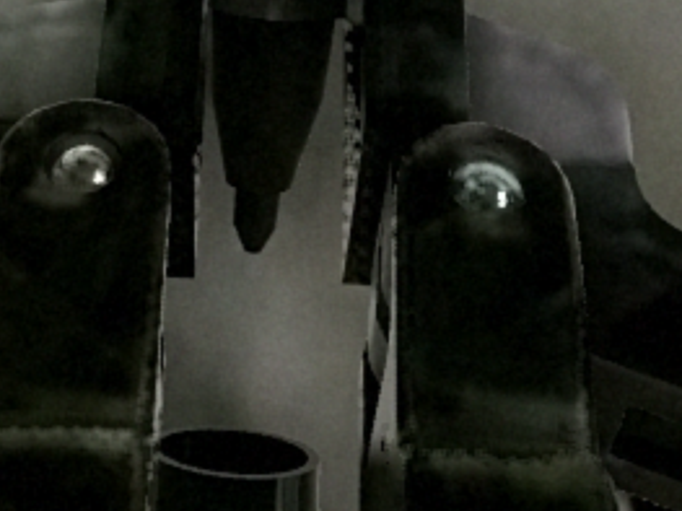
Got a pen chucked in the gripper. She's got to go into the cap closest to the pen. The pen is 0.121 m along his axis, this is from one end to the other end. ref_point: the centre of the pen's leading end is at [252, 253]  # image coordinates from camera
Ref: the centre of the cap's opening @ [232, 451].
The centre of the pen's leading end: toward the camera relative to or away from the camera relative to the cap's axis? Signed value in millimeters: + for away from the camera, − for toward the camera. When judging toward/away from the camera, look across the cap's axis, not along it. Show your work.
Leading end at [252, 253], cap at [232, 451]
Gap along the axis ≈ 17.5 mm
Pushed straight in, it lands at [236, 442]
Its miss has a component of 9.0 px away from the camera
Scale that way ≈ 3.11 px/mm
Offset = 9.0 / 3.11 = 2.9 mm
Answer: 2.9
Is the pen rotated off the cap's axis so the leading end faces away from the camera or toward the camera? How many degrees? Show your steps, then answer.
If it were straight, the pen would be seen about 80° from end-on
It's seen about 69° from end-on
Its rear end leans 80 - 69 = 11° toward the camera, so its leading end points away from the camera
Answer: 11 deg away
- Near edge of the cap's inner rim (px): [230, 474]
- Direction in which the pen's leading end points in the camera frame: [-0.08, 0.97, 0.23]
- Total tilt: 11 deg
